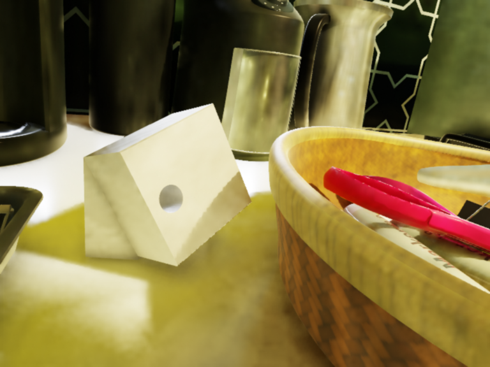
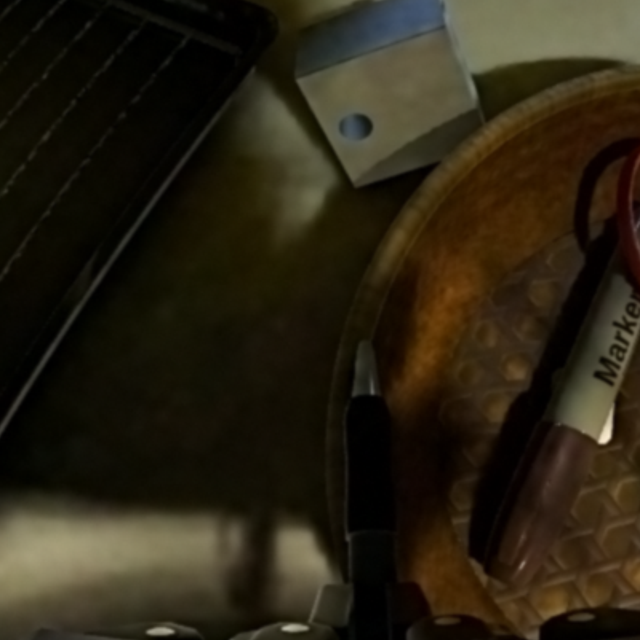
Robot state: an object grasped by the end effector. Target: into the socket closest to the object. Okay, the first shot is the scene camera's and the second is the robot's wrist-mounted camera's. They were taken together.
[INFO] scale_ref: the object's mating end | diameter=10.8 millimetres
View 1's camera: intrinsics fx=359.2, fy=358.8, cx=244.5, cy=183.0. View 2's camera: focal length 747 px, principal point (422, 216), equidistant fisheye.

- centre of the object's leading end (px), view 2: (365, 342)
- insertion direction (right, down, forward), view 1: [-0.71, 0.01, 0.70]
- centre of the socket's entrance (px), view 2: (355, 127)
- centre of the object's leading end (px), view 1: (419, 175)

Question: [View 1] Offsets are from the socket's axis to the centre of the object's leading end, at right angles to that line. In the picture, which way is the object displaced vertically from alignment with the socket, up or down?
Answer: Up

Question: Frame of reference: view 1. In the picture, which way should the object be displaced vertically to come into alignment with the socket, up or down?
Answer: Down
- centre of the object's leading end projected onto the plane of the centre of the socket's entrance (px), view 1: (170, 180)
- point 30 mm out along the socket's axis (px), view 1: (220, 200)
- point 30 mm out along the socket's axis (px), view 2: (357, 185)
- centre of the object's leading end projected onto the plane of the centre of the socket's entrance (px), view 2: (356, 109)
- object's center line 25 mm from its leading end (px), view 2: (368, 437)
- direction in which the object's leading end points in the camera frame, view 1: [-0.71, -0.10, 0.70]

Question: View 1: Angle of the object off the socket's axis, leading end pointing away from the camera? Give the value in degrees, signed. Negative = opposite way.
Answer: 0
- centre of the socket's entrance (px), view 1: (171, 198)
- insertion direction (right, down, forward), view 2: [-0.09, -0.69, 0.72]

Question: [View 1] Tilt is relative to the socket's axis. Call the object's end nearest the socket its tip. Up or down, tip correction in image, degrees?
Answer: Down 6°

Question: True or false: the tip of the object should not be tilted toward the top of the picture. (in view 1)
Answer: True

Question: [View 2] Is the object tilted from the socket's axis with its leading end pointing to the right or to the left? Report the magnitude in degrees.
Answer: 1° right

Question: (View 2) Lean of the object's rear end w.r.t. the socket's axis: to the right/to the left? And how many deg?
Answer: 1° left
